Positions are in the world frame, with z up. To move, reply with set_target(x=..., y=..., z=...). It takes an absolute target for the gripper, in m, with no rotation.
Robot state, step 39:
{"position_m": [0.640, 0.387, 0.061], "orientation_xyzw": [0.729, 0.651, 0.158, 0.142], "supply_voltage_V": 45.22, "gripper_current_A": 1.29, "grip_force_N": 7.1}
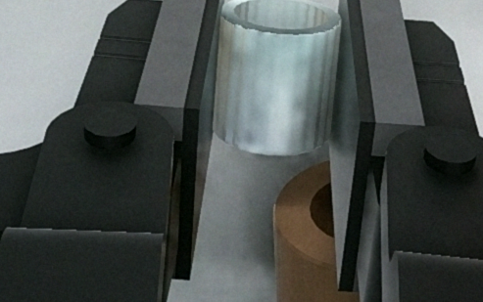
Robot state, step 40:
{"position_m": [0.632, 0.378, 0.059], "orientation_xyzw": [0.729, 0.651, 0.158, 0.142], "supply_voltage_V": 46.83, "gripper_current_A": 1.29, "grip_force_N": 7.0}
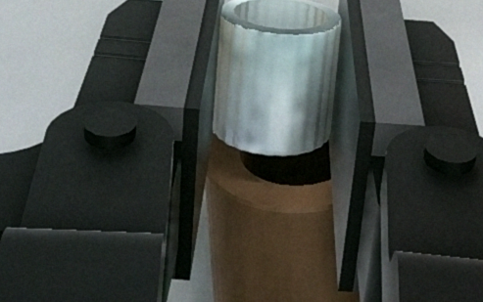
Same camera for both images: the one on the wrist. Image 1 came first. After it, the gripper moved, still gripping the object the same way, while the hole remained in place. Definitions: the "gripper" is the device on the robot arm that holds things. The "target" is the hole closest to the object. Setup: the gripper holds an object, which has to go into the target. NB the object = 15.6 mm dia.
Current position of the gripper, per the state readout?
[0.632, 0.378, 0.059]

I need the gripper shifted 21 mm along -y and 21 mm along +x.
set_target(x=0.653, y=0.357, z=0.059)

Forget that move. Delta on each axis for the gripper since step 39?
[-0.008, -0.009, -0.002]
